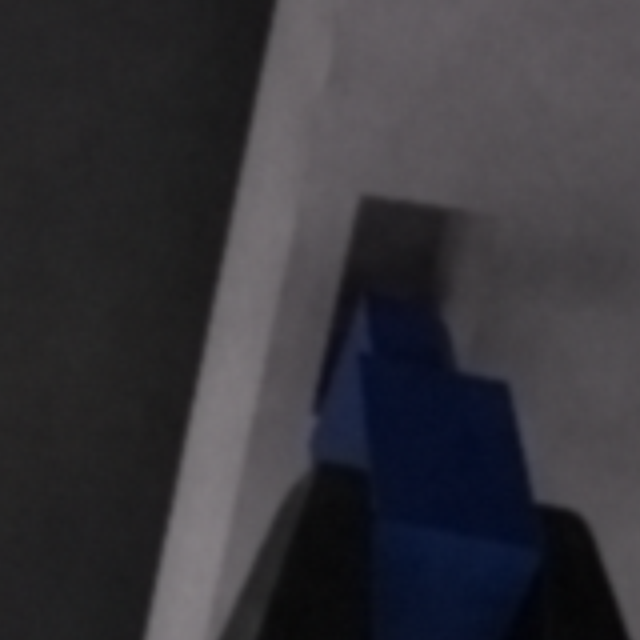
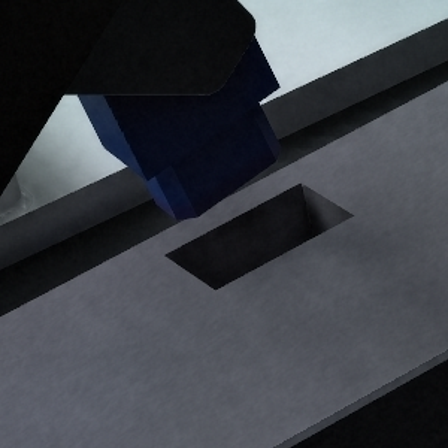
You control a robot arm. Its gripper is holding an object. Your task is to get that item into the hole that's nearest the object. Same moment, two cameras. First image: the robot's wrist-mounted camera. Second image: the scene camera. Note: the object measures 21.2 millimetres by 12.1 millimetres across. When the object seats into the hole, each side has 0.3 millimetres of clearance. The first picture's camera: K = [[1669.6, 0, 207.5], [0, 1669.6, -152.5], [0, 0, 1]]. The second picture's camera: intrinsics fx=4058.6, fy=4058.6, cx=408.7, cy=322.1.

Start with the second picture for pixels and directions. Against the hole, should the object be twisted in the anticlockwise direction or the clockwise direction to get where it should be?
anticlockwise
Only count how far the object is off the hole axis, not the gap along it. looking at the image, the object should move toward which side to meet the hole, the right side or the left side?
the right side
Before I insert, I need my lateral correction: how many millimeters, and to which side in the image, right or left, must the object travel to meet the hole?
2.8 mm, right
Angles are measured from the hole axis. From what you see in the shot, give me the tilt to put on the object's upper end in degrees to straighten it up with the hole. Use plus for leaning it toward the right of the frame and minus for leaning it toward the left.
10°
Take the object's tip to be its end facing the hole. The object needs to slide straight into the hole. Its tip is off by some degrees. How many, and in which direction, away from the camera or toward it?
4 degrees, away from the camera.
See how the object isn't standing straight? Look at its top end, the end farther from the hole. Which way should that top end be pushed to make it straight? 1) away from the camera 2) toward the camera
1
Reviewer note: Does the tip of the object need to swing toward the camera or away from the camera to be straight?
The tip needs to swing 4° toward the camera.
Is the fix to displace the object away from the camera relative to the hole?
No
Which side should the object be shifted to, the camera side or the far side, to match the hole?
The camera side, 2.2 mm.
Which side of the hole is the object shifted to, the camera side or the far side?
The far side, 2.2 mm.
